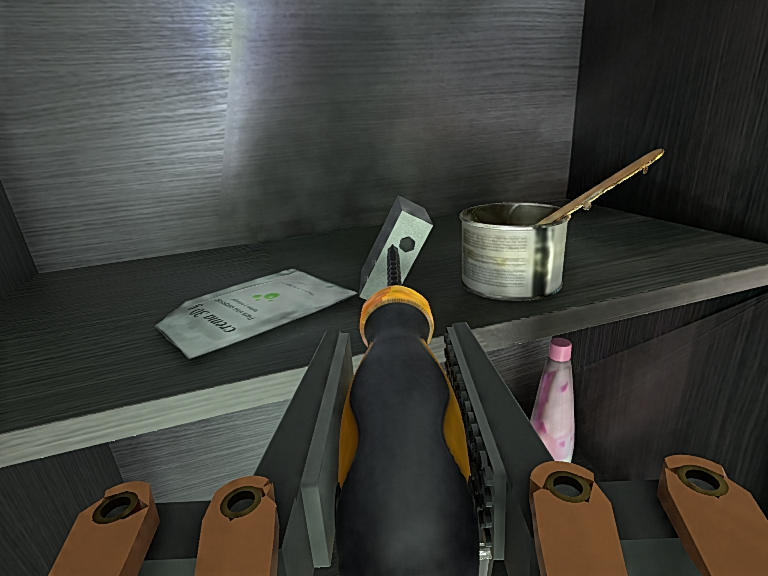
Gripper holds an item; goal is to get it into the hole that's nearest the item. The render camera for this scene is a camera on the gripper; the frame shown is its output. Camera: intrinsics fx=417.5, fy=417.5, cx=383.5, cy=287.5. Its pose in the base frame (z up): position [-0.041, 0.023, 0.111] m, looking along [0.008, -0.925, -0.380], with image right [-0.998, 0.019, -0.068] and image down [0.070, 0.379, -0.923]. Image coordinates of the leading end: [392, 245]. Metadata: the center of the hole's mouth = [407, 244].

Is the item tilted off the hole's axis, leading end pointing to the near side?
yes
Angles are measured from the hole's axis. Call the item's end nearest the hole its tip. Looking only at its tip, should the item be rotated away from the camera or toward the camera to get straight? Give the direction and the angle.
Away from the camera, 4°
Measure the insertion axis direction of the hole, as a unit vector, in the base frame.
[0.00, -1.00, 0.00]
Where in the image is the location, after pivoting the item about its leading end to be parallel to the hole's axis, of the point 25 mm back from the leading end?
[394, 261]
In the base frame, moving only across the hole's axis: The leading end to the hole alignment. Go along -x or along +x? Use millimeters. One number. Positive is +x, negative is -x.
-9
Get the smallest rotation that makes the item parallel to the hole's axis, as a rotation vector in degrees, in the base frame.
[5, 0, 1]
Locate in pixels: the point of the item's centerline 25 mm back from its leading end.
[393, 265]
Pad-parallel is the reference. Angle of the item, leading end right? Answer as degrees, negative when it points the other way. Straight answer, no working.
0
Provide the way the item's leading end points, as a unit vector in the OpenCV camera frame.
[0.00, -0.46, 0.89]
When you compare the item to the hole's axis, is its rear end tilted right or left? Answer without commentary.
left
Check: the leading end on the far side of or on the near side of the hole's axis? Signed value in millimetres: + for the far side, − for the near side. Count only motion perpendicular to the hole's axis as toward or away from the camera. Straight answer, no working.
-9
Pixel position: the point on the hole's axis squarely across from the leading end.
[410, 258]
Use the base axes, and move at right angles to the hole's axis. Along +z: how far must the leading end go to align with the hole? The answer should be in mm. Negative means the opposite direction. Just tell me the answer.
-8
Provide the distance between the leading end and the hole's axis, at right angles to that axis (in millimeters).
12
